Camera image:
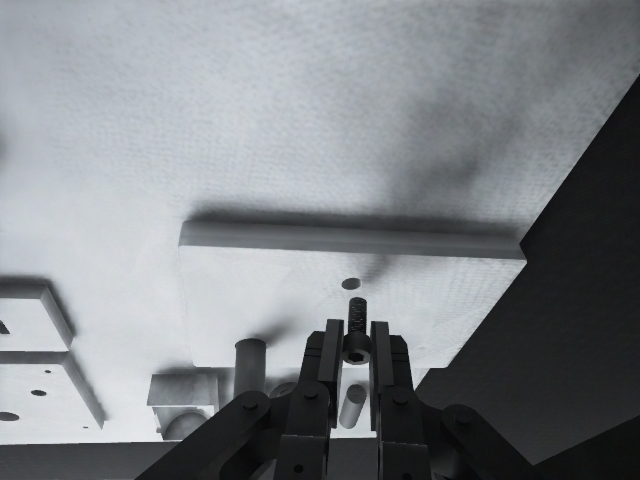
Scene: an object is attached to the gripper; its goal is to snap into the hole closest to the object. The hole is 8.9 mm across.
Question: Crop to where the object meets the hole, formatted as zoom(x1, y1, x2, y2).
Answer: zoom(290, 250, 420, 380)
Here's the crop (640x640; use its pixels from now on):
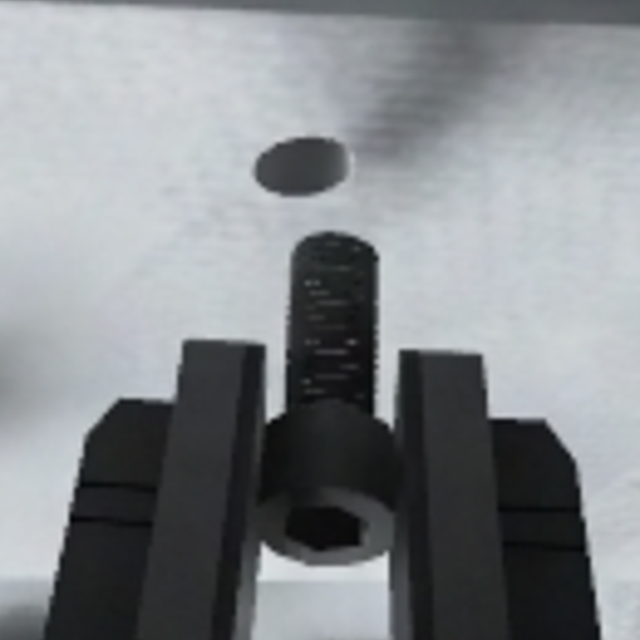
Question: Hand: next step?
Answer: Swing the object's back end 7.8° right and 5.3° away from the camera, pivoting on its leading end. Shift the object 2 mm left and 2 mm towards the camera. Then push it straight in.
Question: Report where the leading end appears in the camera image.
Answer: (334, 255)
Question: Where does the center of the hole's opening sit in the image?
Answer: (304, 168)
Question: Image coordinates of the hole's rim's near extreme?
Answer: (299, 139)
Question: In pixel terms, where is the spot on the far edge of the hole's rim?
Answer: (308, 195)
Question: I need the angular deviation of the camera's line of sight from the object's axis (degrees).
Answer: 52.2
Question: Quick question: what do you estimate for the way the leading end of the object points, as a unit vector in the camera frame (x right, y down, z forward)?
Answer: [0.08, -0.70, 0.71]
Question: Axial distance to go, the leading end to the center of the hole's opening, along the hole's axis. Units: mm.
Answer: 8 mm
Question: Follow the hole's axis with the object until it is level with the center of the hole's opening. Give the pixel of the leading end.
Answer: (323, 181)
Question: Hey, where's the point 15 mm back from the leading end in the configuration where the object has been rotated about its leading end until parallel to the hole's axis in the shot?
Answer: (355, 403)
